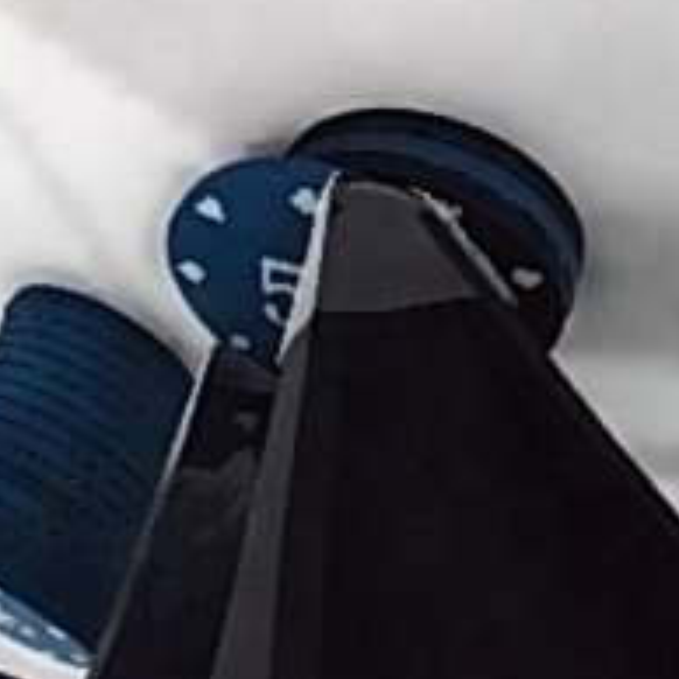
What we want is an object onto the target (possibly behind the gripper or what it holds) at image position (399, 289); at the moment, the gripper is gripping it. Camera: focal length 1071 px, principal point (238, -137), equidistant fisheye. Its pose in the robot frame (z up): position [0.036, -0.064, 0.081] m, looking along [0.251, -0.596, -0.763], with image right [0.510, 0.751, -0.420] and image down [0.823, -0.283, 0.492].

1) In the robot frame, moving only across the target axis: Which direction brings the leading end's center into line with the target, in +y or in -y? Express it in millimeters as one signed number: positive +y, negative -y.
4.7

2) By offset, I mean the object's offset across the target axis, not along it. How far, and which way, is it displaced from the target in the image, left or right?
7.3 mm left

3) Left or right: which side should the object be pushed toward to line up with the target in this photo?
right

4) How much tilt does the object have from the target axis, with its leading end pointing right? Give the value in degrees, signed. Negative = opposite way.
1

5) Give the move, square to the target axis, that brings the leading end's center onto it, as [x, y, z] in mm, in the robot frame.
[5.6, 4.7, 0.0]

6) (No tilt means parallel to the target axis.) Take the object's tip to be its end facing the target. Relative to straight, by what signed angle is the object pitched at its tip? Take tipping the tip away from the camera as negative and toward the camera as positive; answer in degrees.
-3°

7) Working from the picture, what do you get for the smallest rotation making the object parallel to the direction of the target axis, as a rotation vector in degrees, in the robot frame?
[1, 3, 0]

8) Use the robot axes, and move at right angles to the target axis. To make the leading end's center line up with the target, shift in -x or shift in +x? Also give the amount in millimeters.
+x, 5.6 mm

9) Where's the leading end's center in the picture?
(330, 285)

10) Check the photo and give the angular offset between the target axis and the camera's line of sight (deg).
55 degrees

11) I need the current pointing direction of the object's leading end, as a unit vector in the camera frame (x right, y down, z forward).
[0.43, -0.44, 0.79]

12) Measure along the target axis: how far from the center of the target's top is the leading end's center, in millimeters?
3.9 mm

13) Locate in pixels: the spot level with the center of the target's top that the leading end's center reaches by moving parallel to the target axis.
(343, 260)

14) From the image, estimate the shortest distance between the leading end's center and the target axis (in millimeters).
7.3 mm

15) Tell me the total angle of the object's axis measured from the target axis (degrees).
4 degrees
